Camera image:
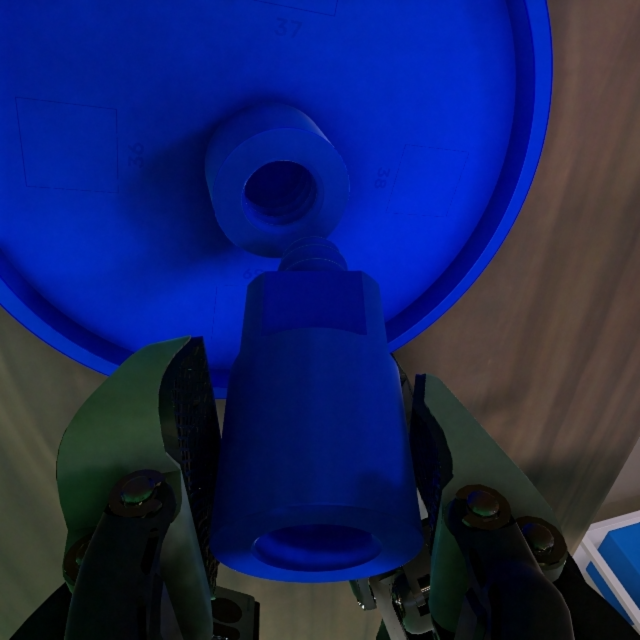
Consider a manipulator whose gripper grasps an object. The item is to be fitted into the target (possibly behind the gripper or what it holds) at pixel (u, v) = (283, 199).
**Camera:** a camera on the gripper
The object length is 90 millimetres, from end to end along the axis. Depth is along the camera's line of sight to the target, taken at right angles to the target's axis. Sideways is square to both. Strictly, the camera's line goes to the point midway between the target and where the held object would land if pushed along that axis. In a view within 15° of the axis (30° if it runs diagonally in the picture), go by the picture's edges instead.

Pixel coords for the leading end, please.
[312, 255]
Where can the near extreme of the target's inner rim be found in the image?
[265, 163]
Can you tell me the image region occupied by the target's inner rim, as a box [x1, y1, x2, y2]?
[242, 159, 322, 235]
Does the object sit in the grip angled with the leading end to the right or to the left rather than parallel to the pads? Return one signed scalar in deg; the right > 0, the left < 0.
+1
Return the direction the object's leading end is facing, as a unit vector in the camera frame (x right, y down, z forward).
[-0.02, -0.74, 0.68]
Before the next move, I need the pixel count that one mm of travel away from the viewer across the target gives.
2.9
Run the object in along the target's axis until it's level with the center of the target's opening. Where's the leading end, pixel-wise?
[304, 238]
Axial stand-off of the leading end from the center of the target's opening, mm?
11.0 mm
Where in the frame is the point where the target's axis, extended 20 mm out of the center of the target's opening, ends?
[297, 229]
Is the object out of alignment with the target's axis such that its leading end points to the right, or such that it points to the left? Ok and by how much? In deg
16 deg right
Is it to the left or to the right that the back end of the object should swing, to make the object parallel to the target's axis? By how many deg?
16 deg right
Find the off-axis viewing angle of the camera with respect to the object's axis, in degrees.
40
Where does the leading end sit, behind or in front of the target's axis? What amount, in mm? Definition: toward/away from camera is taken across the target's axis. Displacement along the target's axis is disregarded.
16.3 mm behind
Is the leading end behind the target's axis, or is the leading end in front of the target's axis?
behind
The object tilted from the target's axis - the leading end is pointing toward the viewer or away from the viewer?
toward
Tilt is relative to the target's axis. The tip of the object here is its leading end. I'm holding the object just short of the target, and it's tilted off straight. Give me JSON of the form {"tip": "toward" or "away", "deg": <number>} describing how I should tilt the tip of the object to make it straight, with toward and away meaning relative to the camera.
{"tip": "away", "deg": 4}
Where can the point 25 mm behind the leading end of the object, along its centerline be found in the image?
[313, 313]
